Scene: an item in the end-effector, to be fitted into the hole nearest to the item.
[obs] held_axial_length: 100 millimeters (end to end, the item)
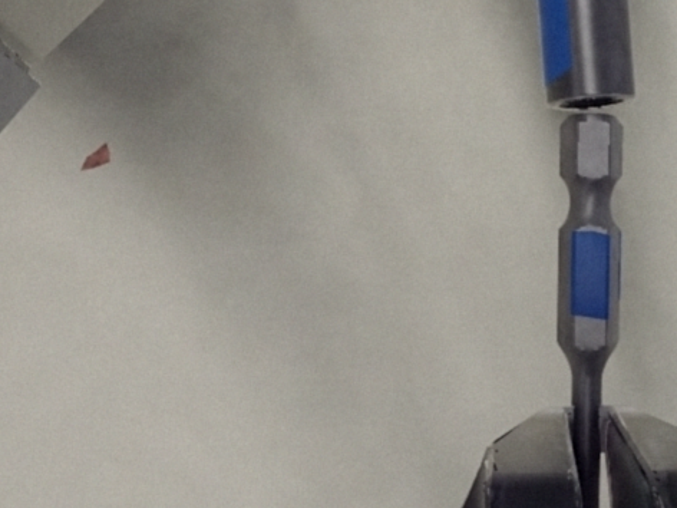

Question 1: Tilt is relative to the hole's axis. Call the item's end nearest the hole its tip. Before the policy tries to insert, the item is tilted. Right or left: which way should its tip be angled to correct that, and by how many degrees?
Left, 5 degrees

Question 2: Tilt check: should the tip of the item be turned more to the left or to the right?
left

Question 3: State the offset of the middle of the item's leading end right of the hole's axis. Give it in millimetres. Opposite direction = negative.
0.0

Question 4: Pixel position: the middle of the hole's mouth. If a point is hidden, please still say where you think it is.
(591, 103)

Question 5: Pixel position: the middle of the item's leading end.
(591, 115)

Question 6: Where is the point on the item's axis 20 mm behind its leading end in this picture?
(588, 294)

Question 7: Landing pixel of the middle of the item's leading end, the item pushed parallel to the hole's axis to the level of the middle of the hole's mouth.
(590, 101)

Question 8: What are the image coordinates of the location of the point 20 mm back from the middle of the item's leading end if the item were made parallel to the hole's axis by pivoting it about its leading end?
(604, 293)
